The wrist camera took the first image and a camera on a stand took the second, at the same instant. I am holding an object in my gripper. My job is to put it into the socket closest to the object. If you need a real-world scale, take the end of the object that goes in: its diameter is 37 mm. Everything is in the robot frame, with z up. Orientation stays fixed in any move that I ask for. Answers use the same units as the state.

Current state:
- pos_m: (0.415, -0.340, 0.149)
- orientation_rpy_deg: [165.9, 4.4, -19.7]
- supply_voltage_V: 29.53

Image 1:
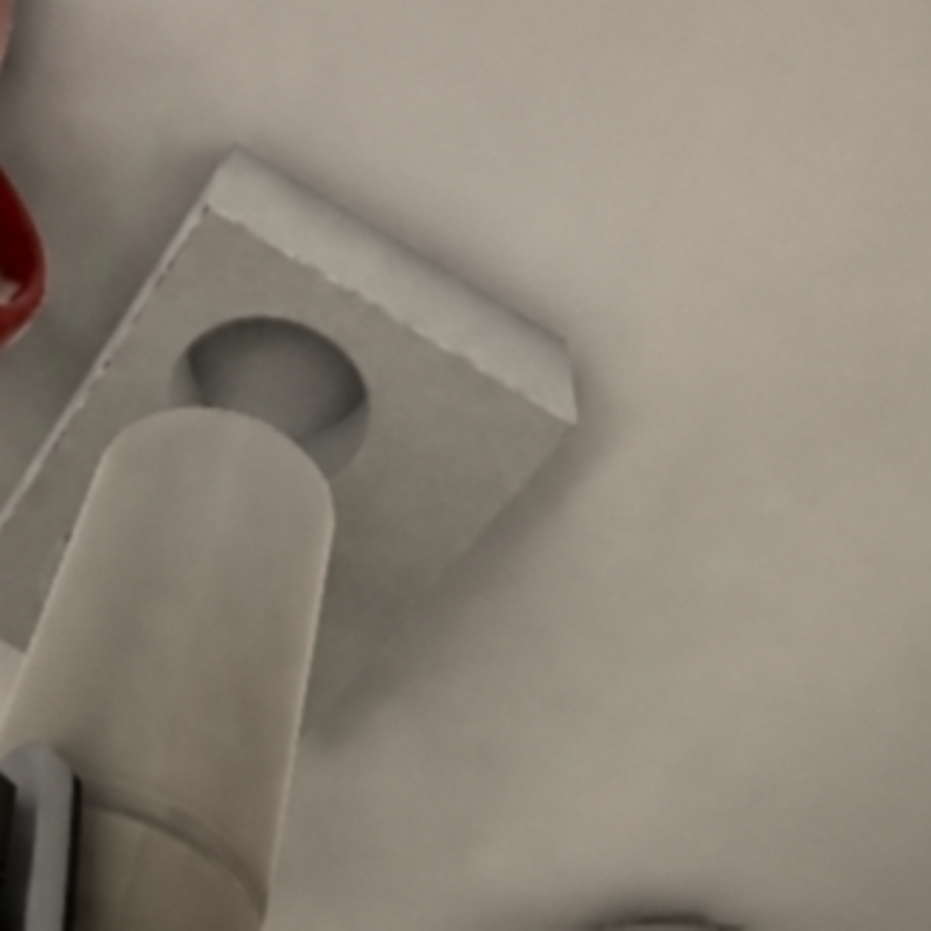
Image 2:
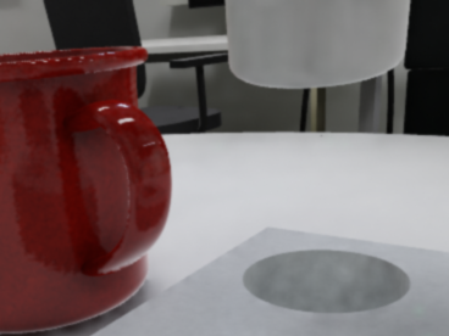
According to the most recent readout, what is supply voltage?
29.53 V
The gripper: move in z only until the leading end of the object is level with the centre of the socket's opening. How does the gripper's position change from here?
(0.000, 0.000, -0.046)
